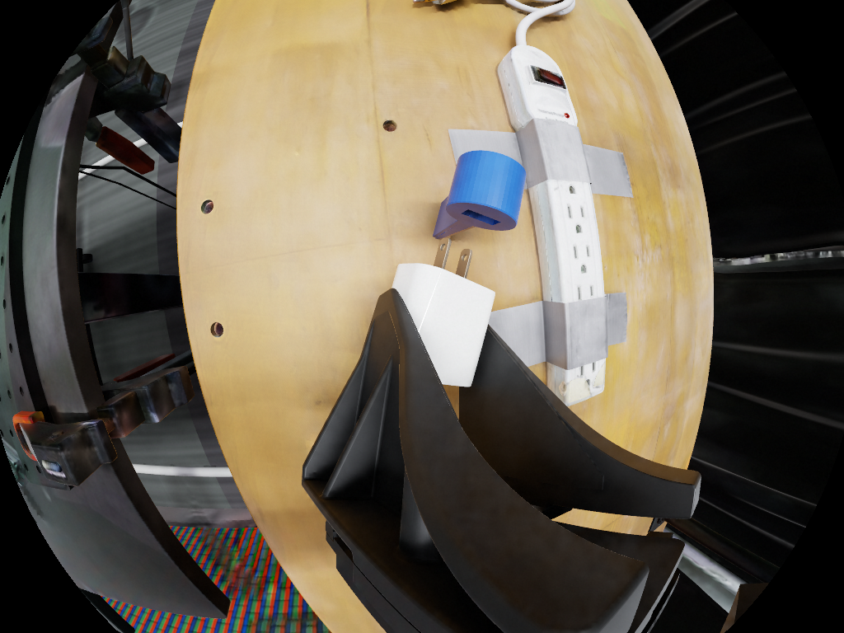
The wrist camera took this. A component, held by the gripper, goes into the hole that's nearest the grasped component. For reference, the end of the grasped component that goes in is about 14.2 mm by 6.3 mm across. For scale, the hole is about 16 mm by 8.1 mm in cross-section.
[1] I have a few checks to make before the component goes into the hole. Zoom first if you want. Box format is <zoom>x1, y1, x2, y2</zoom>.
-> <zoom>380, 170, 580, 370</zoom>
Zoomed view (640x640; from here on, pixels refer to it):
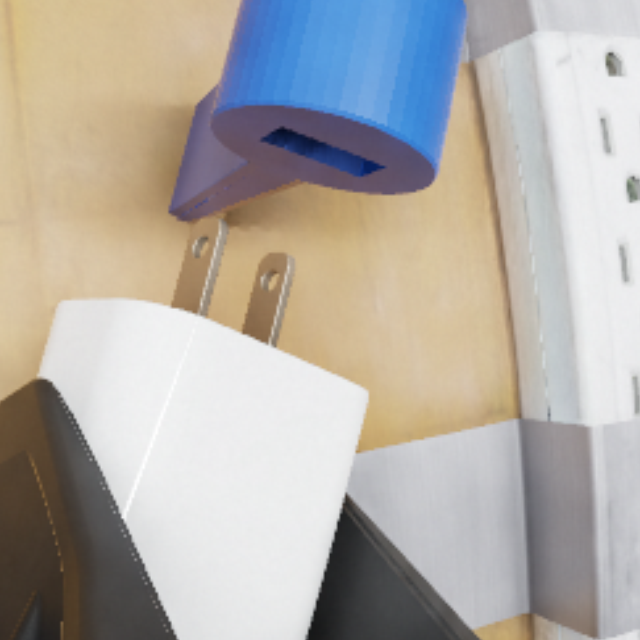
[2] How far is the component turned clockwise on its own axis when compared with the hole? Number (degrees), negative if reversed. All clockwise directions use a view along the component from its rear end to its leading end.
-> 20.6
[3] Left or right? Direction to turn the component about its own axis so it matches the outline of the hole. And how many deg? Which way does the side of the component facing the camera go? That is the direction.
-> left, 20.6°
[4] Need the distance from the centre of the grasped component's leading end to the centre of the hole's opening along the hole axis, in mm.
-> 14.1 mm
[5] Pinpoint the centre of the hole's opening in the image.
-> x=322, y=153
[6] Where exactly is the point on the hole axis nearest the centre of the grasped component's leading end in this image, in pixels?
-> x=299, y=249
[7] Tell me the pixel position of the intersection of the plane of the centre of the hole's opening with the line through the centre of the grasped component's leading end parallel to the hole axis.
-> x=270, y=141
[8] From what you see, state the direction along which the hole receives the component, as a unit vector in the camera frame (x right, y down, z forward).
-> [0.25, -0.97, -0.04]
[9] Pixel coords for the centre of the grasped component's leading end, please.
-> x=247, y=236
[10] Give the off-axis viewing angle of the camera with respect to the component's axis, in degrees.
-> 73.6°
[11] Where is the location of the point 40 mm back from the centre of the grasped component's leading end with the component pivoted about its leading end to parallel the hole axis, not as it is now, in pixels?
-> x=174, y=525
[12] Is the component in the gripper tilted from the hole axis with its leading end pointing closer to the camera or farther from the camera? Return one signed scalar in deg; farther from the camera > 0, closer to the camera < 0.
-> 3.7
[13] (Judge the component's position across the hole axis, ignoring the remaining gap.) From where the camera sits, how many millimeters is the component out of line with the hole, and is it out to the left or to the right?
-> 7.2 mm, to the left
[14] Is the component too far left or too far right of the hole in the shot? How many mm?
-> Left, 7.2 mm
